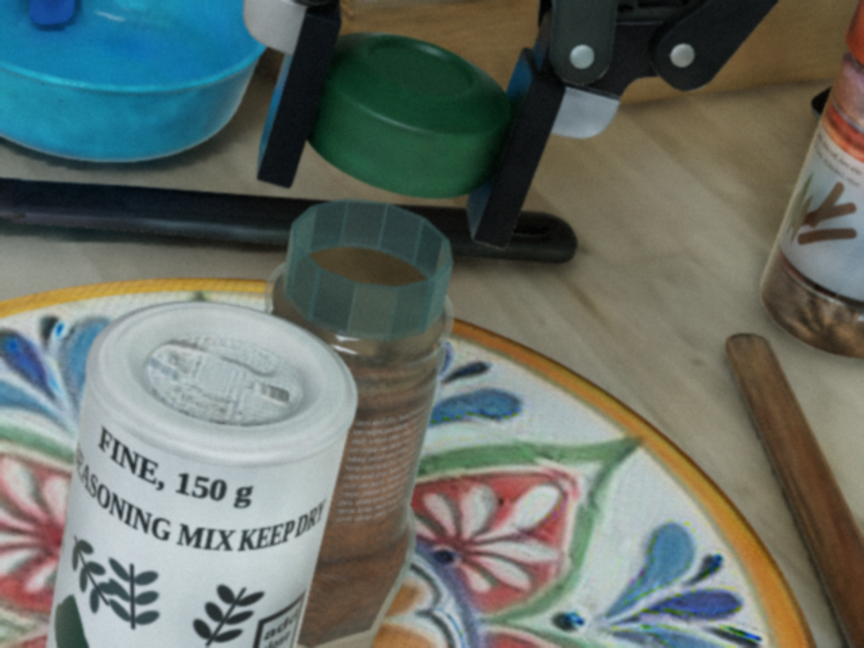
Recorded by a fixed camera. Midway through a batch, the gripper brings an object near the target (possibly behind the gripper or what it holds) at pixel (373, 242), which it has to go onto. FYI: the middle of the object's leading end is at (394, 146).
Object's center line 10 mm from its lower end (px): (408, 103)
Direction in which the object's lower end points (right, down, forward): [-0.29, 0.80, 0.52]
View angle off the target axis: 57°
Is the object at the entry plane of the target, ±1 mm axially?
No
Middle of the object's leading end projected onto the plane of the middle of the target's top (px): (377, 232)
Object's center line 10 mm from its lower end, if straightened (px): (403, 103)
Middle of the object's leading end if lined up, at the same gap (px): (390, 155)
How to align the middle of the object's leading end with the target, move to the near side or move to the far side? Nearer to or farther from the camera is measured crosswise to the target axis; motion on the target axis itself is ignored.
Near side
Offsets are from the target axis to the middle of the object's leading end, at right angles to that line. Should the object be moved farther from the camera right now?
No
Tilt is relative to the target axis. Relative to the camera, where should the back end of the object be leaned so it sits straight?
Toward the camera
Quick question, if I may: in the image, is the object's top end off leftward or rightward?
It is off 6° rightward.
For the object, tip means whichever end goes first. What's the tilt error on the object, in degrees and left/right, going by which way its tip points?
6° left
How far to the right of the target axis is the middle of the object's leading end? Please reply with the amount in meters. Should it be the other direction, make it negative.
0.0004
